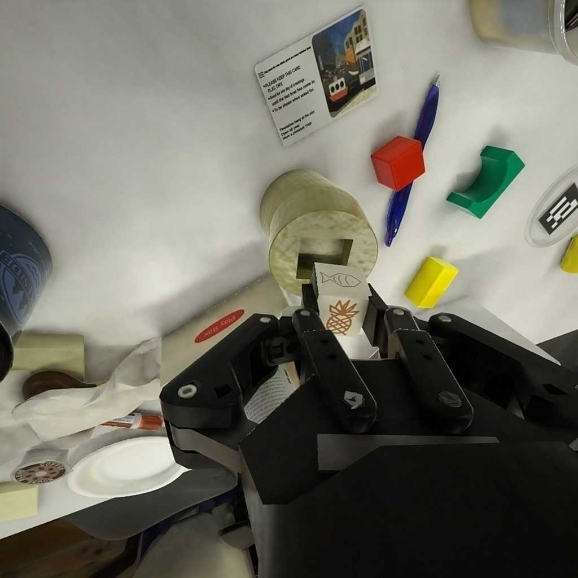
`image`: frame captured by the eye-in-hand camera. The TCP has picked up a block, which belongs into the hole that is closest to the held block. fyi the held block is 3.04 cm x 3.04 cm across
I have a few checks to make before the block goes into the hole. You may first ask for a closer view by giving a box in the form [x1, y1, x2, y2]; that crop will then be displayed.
[240, 210, 390, 360]
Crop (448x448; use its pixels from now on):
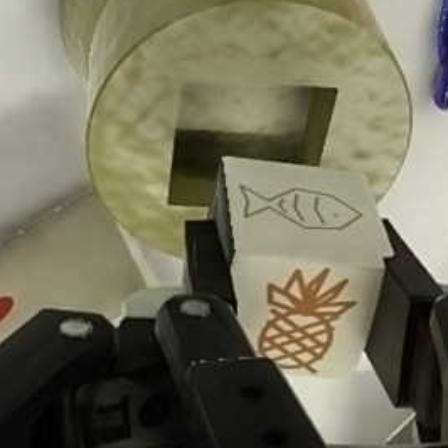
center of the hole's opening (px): [248, 149]
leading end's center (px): [276, 220]
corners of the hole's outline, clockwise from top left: [180, 80], [339, 87], [308, 210], [166, 205]
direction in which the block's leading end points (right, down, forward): [-0.01, -0.62, 0.78]
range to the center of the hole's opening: 19.7 cm
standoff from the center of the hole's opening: 22.7 mm
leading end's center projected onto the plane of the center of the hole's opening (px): [262, 158]
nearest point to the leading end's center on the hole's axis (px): [261, 211]

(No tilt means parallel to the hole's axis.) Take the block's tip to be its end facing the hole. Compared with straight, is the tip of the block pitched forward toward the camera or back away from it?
The tip is pitched back away from the camera.

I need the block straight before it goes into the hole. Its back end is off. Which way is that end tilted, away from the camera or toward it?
Toward the camera.

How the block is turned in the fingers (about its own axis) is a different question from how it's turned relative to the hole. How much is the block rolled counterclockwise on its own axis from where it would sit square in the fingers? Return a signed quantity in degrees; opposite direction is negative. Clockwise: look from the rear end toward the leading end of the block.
-6.9

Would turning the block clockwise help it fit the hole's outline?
No.

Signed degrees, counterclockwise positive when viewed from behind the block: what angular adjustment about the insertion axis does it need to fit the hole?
+4.4

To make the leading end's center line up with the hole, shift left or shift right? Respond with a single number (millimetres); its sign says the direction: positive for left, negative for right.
2.8

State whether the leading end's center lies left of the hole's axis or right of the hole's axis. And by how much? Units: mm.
right, 2.8 mm

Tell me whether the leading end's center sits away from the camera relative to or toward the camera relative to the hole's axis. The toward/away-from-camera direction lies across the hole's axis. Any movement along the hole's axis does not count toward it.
away

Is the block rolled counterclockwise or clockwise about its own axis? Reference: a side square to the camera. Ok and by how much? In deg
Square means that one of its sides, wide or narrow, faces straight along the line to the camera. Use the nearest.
clockwise, 22.9°
